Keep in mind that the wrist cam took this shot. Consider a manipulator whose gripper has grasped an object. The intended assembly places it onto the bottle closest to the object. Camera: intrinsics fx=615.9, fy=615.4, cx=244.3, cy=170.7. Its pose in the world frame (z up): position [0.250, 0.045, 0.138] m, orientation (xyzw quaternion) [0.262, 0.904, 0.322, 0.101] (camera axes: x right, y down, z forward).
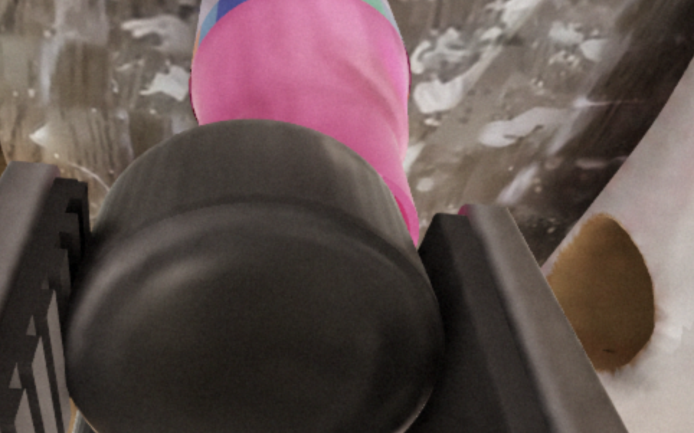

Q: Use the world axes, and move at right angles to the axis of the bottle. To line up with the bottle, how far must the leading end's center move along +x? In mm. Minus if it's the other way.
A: -3
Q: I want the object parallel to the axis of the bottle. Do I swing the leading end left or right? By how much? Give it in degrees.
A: right, 2°
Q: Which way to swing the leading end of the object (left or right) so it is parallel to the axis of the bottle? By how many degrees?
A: right, 2°
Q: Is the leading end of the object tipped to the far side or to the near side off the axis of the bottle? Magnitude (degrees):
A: far side, 12°
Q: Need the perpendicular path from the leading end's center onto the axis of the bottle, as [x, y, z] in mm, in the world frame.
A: [-3.3, 11.2, 0.0]
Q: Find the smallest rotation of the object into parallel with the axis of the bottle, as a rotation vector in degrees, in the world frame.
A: [-9, 8, 0]
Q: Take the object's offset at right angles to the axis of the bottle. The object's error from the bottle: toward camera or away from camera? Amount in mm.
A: Toward camera, 8 mm.
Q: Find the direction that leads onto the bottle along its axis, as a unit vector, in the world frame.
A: [0.00, 0.00, -1.00]
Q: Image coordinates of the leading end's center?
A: (249, 260)
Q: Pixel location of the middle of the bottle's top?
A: (314, 240)
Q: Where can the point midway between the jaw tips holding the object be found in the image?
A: (252, 263)
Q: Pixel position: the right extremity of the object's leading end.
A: (404, 250)
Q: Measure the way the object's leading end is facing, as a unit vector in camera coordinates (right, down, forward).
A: [-0.01, -0.46, 0.89]
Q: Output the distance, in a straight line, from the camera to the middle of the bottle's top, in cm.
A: 8.5 cm
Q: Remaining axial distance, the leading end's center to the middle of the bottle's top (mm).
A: 11 mm
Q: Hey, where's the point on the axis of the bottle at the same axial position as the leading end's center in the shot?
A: (320, 303)
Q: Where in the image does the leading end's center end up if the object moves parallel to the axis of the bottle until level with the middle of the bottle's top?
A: (249, 198)
